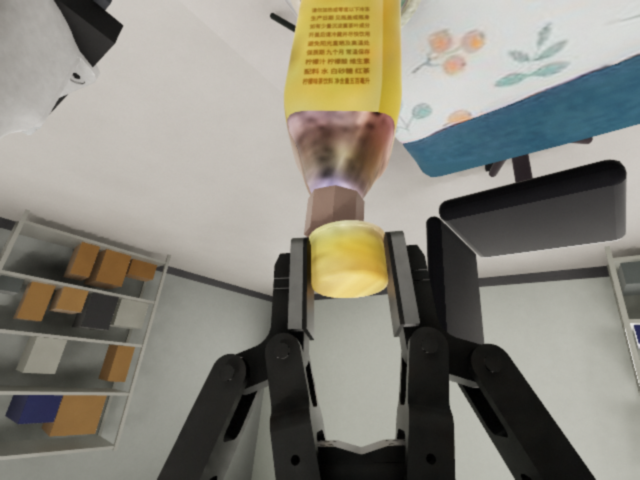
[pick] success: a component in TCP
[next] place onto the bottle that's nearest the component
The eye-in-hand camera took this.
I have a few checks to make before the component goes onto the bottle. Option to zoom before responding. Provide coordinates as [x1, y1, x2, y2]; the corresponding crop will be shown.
[280, 190, 440, 350]
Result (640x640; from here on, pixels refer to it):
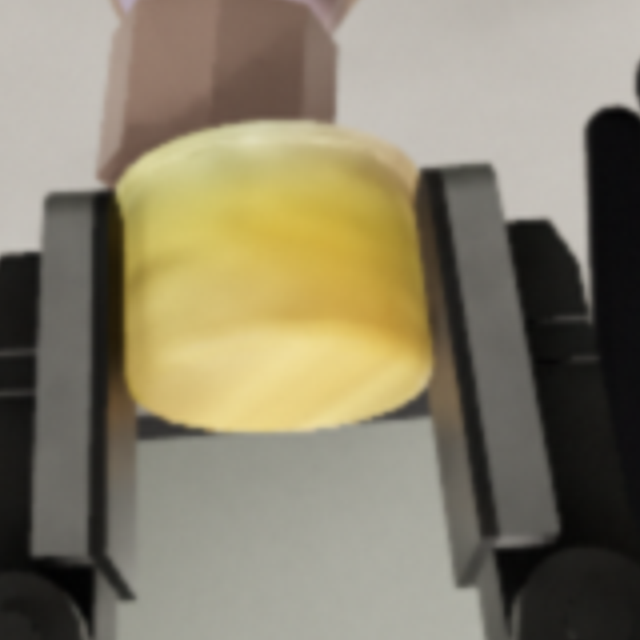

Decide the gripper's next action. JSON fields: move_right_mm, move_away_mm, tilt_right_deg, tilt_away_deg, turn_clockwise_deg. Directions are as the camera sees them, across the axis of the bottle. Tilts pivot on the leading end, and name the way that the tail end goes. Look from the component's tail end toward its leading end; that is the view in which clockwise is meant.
{"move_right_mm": -6.0, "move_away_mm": 6.6, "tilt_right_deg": -7, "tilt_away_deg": 4, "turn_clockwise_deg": 0}
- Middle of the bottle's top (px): [212, 184]
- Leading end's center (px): [266, 194]
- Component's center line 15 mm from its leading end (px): [275, 325]
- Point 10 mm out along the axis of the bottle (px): [205, 267]
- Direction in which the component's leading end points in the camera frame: [-0.03, -0.89, 0.45]
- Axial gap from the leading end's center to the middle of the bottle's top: 3.5 mm
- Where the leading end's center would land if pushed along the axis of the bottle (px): [268, 164]
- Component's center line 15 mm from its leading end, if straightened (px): [257, 328]
